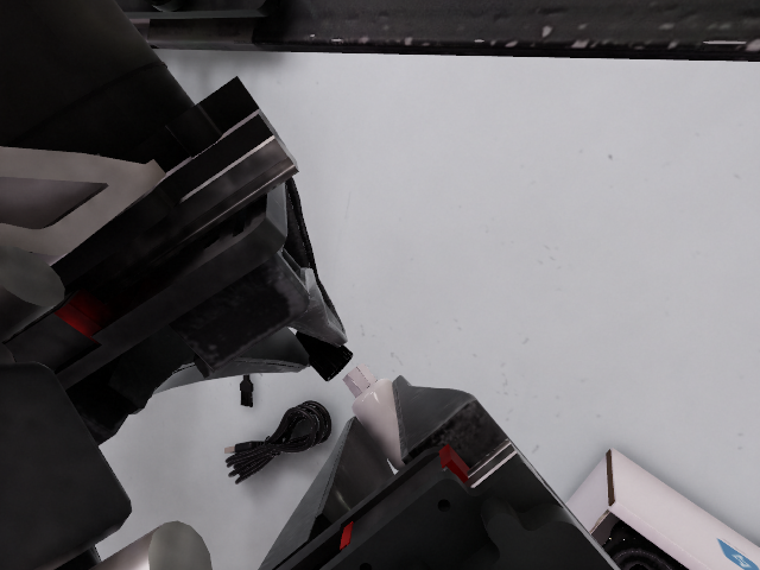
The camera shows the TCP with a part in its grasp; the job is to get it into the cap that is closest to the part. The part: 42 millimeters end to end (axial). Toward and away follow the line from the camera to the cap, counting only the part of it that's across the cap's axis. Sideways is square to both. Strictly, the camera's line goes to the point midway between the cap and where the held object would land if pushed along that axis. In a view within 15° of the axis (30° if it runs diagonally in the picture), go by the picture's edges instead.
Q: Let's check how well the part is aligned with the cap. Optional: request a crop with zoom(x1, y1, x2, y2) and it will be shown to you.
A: zoom(290, 290, 440, 440)
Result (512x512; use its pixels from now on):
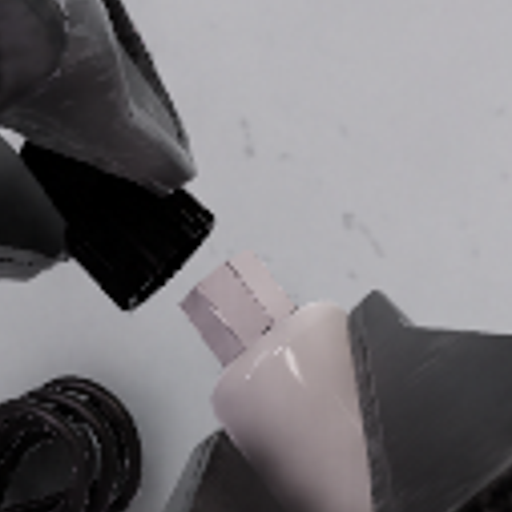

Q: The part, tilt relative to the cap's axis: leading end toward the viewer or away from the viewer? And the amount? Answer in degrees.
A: 5 degrees away

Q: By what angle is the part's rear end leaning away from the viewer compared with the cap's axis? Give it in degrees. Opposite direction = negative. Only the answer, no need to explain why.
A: -5

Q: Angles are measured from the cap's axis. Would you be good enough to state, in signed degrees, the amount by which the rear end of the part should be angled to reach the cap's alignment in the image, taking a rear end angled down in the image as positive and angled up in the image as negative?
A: -8°
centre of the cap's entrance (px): x=172, y=266
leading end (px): x=216, y=279
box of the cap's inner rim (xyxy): [133, 227, 210, 306]
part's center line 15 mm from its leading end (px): x=292, y=377
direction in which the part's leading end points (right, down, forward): [-0.62, -0.72, 0.30]
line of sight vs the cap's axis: 83 degrees
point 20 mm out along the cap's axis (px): x=289, y=382
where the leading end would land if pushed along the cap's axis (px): x=187, y=250
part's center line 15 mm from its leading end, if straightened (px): x=304, y=366
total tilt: 9 degrees
